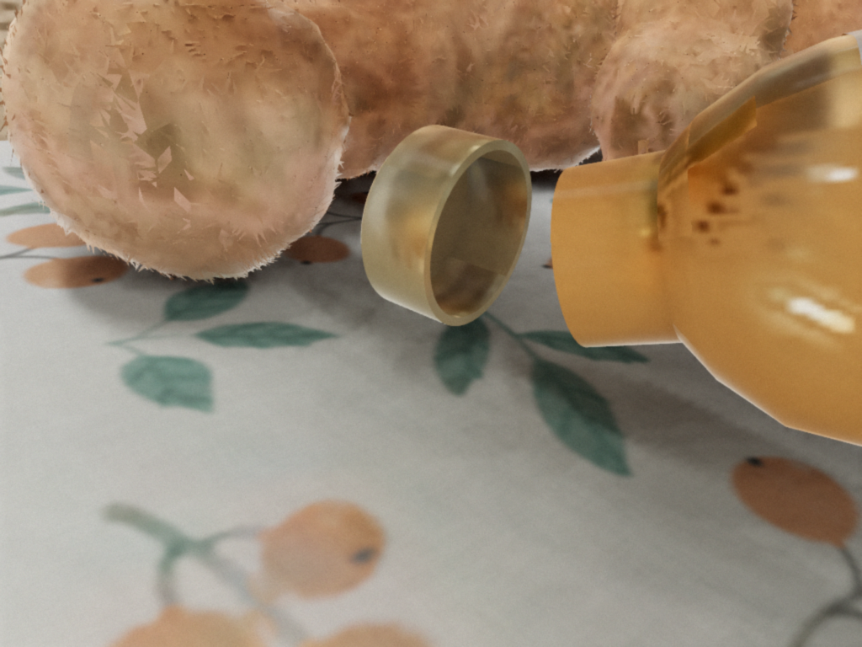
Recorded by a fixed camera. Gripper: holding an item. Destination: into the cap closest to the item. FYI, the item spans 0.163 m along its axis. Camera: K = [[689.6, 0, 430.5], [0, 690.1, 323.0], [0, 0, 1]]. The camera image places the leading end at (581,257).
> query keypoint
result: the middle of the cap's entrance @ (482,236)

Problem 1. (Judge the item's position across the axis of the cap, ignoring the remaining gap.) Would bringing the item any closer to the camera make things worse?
No

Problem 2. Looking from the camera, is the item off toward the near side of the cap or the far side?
Far side

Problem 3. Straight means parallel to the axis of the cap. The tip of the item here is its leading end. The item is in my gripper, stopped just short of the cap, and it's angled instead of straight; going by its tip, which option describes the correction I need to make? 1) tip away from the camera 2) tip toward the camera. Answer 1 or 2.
1

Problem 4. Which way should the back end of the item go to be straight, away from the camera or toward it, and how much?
Toward the camera, 2.8 degrees.

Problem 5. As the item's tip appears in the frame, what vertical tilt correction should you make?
Tip tilted up

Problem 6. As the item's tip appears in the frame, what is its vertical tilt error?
Tip tilted down
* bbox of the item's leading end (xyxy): [550, 167, 606, 346]
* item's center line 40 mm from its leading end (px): (815,231)
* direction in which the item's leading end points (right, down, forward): [-0.87, 0.06, 0.49]
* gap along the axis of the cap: 21.7 mm
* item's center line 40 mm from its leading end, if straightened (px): (799,326)
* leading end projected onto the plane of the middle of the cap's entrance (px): (488,228)
